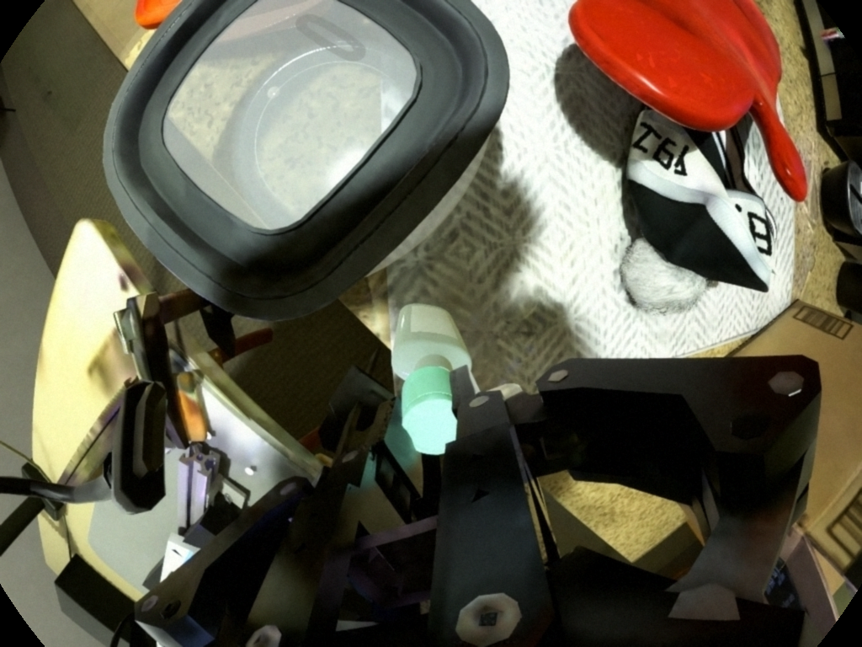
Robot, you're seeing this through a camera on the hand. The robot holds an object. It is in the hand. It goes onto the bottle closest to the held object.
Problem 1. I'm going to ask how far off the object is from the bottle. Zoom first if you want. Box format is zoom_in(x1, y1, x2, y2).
zoom_in(390, 340, 520, 470)
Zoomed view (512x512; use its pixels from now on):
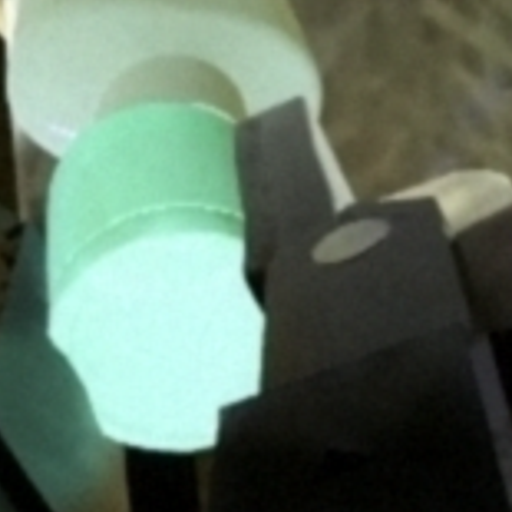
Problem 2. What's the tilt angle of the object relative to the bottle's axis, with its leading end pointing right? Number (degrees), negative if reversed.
-1
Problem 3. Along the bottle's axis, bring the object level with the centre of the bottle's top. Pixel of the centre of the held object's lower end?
[156, 162]
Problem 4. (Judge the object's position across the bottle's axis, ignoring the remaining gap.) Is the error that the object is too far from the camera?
No
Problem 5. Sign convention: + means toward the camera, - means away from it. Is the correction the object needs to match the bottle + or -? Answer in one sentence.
The correction is -.
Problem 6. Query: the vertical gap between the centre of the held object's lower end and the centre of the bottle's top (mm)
9 mm
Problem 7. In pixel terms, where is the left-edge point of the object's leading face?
[49, 218]
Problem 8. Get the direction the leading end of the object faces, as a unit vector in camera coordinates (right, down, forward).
[-0.07, -0.30, 0.95]
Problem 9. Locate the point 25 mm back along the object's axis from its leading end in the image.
[182, 345]
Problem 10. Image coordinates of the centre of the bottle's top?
[178, 177]
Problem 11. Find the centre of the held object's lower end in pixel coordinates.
[161, 203]
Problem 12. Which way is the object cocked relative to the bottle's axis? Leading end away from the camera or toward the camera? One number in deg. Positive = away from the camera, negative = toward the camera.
-1
